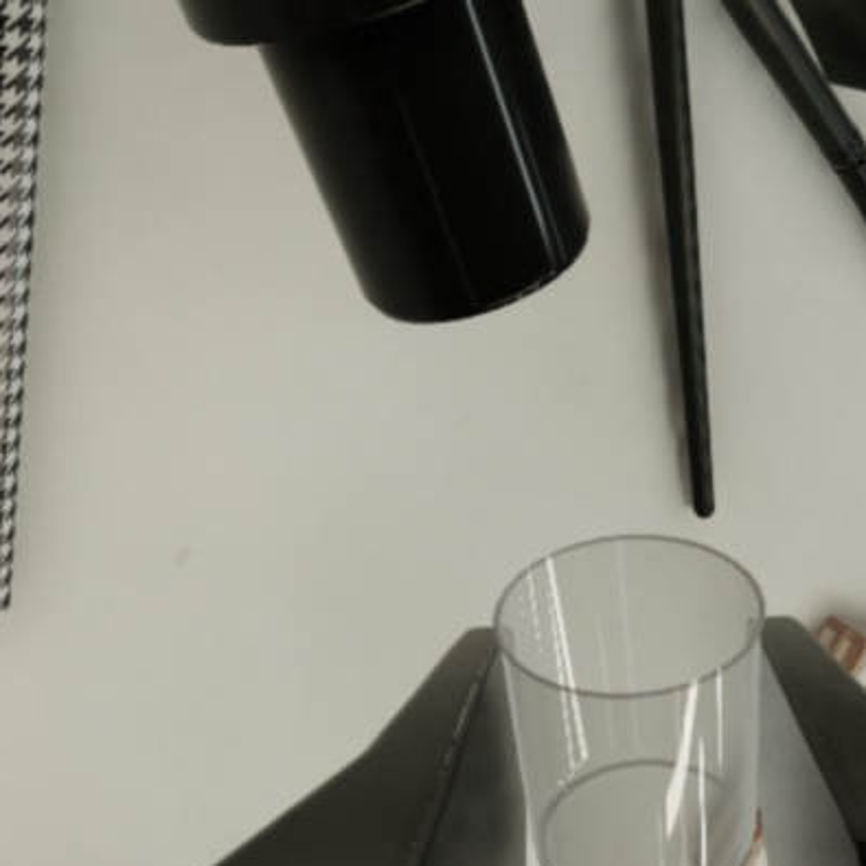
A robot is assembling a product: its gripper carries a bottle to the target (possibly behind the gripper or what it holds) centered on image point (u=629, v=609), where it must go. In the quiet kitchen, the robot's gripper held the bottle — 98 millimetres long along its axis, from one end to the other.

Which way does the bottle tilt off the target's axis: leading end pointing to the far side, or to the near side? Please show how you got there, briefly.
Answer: If it were straight, the bottle would be seen about 67° from end-on
It's seen about 65° from end-on
Its back end leans 67 - 65 = 2° to the near side, so its leading end points to the far side
Answer: Far side
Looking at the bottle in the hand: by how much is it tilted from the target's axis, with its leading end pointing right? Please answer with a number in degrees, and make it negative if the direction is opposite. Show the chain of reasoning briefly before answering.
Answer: Leading end at [481, 267]
10 mm back along its center line: [430, 131]
If it were straight, that would be at [464, 122]
The difference has a component of 34.4 px left
At about 15.72 px/mm, that's 34.4 / 15.72 = 2.2 mm
Its back end leans asin(2.2 / 10) = 13° that way, so its leading end points right
Answer: 13
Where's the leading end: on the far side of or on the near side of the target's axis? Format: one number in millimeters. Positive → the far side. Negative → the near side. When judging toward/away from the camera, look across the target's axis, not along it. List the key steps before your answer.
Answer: Leading end at [481, 267], target at [629, 609]
Gap along the axis ≈ 33.8 mm
Pushed straight in, it lands at [527, 661]
Its miss has a component of 42.1 px to the near side
Scale that way ≈ 7.42 px/mm
Offset = 42.1 / 7.42 = 5.7 mm
Answer: -5.7
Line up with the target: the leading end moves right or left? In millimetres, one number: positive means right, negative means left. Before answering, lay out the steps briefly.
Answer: Leading end at [481, 267], target at [629, 609]
Gap along the axis ≈ 33.8 mm
Pushed straight in, it lands at [527, 661]
Its miss has a component of 105.8 px left
Scale that way ≈ 12.31 px/mm
Offset = 105.8 / 12.31 = 8.6 mm
Answer: 8.6
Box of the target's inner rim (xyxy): [500, 536, 758, 691]
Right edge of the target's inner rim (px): [758, 596]
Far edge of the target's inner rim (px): [619, 537]
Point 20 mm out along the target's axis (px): [614, 396]
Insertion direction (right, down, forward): [0.04, 0.83, 0.55]
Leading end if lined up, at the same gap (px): [602, 225]
